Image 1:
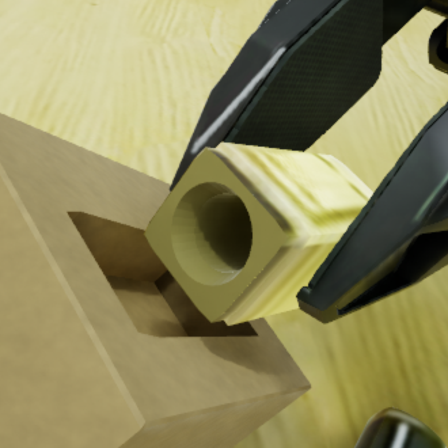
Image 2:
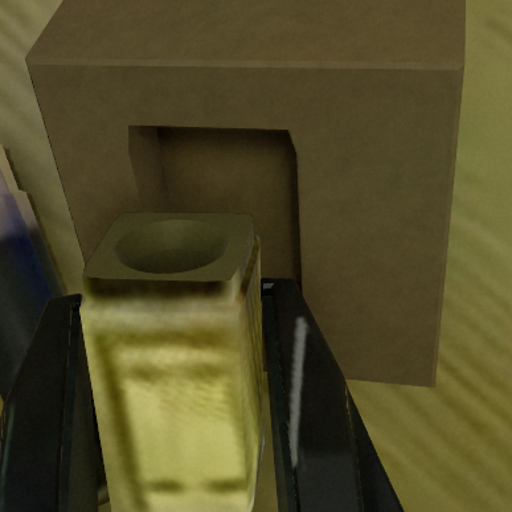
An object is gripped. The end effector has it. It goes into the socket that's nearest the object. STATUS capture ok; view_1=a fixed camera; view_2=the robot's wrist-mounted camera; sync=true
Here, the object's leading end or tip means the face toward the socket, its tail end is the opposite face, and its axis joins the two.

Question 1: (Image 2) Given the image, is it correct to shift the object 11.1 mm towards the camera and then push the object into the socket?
Not yet. Tilt the object's tail end 15.6° away from the camera, pivoting on its leading end. Then make that move, and push it straight in.
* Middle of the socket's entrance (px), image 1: (173, 280)
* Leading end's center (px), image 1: (245, 270)
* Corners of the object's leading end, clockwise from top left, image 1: (138, 233), (269, 227), (334, 300), (212, 331)
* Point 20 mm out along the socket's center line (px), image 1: (258, 204)
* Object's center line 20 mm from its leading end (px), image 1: (312, 188)
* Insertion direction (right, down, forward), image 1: [-0.71, 0.64, 0.28]
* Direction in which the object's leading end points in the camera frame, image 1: [-0.52, 0.71, 0.47]
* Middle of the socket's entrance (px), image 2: (223, 240)
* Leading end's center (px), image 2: (196, 326)
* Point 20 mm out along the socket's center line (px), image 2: (194, 338)
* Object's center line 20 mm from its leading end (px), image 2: (171, 407)
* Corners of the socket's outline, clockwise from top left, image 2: (122, 124), (295, 129), (307, 337), (167, 325)
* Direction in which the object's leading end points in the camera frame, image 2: [0.17, -0.47, 0.86]
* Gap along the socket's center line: 8.7 mm
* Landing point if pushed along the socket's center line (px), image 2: (208, 286)
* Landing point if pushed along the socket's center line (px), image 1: (211, 299)
